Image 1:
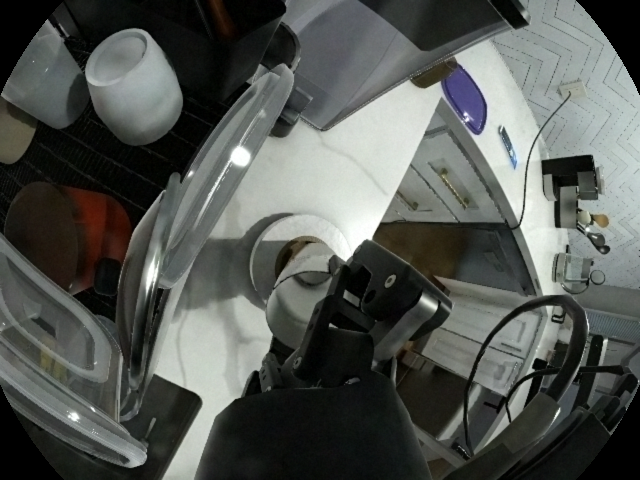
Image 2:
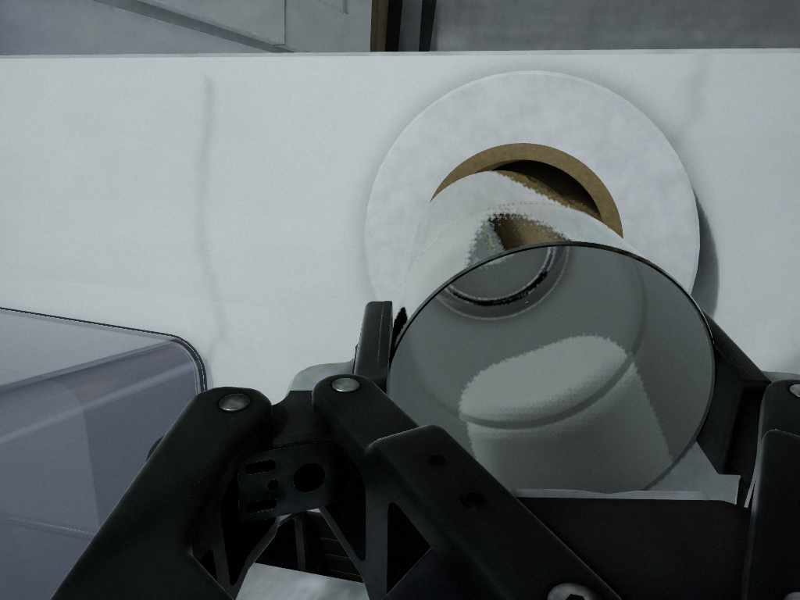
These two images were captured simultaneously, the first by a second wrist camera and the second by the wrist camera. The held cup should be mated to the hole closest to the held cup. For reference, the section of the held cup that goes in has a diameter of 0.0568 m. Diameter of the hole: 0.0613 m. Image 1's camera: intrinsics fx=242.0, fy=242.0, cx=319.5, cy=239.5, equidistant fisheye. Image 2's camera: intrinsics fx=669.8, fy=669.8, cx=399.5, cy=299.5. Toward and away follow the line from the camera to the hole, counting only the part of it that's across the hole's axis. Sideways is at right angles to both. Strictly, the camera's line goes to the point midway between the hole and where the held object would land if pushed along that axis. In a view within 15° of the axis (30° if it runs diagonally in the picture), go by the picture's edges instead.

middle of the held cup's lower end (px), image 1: (314, 266)
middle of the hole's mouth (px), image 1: (306, 268)
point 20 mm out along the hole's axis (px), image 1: (313, 271)
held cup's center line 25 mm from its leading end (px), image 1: (314, 275)
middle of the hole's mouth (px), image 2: (516, 246)
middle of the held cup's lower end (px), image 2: (490, 244)
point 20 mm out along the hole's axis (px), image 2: (502, 252)
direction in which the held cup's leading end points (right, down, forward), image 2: [0.00, -0.39, 0.92]
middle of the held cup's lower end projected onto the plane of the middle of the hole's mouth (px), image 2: (499, 241)
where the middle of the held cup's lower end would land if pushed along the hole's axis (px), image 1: (310, 264)
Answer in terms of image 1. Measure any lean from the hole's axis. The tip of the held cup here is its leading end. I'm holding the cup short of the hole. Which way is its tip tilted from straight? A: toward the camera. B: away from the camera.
B
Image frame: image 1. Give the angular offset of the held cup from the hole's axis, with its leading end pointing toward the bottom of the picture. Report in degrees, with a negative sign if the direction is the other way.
-20.1
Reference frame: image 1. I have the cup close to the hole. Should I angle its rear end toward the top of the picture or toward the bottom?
Top
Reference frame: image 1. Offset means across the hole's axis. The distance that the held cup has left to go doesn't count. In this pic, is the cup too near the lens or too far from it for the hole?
Too far
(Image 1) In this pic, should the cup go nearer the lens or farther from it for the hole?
Nearer
